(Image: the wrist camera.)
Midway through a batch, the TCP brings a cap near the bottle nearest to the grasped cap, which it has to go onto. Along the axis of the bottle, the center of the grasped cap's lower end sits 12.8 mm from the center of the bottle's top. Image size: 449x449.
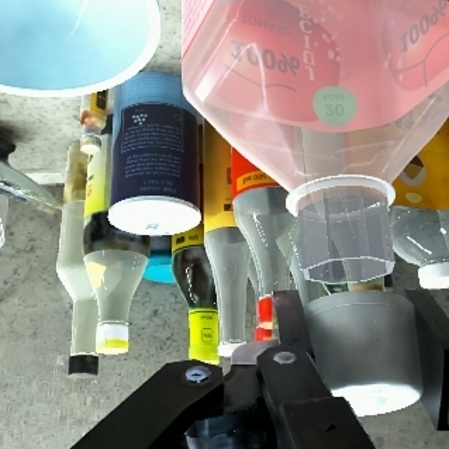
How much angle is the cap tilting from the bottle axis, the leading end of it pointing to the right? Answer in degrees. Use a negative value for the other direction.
-1
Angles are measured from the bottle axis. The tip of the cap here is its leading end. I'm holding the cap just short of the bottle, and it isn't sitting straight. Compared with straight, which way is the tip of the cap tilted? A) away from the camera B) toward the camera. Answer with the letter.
A
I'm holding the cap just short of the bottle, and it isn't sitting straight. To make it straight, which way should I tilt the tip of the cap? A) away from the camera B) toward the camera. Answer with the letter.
B
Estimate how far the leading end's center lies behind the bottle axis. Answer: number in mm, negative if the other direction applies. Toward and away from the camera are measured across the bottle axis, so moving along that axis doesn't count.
0
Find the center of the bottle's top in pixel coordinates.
(348, 271)
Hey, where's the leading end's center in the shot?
(353, 315)
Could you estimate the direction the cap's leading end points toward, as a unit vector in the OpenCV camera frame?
[-0.04, -0.83, 0.55]
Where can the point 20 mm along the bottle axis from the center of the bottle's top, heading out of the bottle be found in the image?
(355, 342)
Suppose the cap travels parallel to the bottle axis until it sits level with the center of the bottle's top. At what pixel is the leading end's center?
(348, 271)
